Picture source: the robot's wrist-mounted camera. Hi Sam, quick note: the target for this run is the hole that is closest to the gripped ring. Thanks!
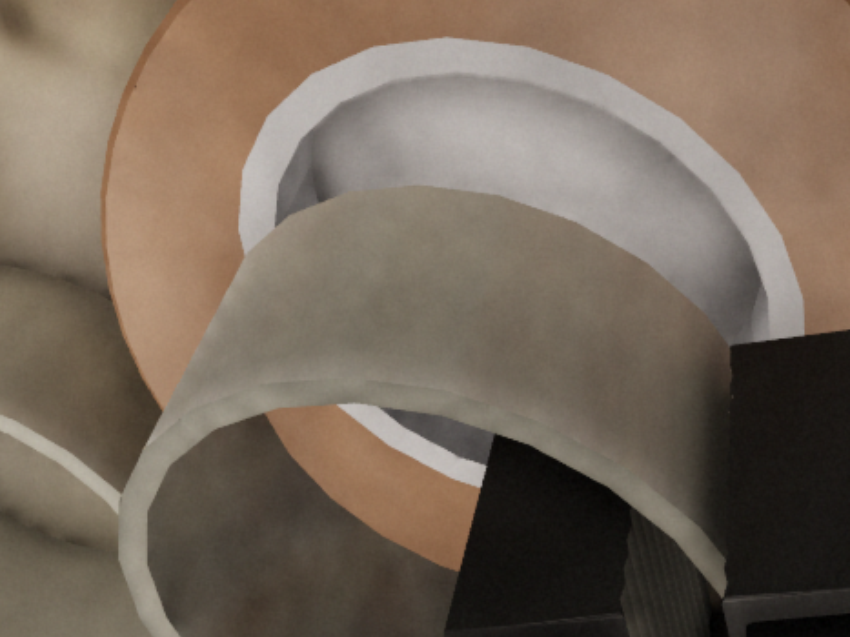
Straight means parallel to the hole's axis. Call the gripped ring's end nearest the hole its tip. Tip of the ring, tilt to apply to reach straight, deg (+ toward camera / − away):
-2°
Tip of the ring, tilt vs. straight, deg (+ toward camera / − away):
2°
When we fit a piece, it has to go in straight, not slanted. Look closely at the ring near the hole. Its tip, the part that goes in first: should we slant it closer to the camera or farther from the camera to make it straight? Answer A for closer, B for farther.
B
